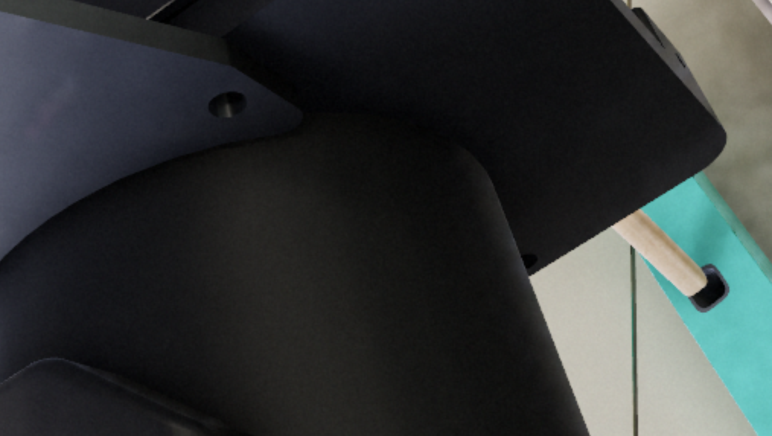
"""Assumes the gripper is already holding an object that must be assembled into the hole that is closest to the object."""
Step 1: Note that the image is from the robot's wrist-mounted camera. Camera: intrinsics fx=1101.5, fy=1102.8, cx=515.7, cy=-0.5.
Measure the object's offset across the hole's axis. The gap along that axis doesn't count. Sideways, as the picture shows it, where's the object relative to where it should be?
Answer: Too far left
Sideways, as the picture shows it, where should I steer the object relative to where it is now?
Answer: Further right
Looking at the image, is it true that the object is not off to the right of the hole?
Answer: Yes
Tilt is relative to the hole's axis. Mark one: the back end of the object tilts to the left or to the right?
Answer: left
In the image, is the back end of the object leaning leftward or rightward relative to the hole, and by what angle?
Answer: Leftward, 4°
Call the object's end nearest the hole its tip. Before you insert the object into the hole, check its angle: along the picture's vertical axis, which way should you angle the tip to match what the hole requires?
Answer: Up
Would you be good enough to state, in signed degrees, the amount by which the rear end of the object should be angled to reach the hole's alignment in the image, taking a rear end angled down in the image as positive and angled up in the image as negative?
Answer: +9°
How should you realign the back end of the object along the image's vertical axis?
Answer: Tilt it down
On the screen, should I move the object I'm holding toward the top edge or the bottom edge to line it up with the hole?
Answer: bottom
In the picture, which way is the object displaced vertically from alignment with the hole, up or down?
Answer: Up
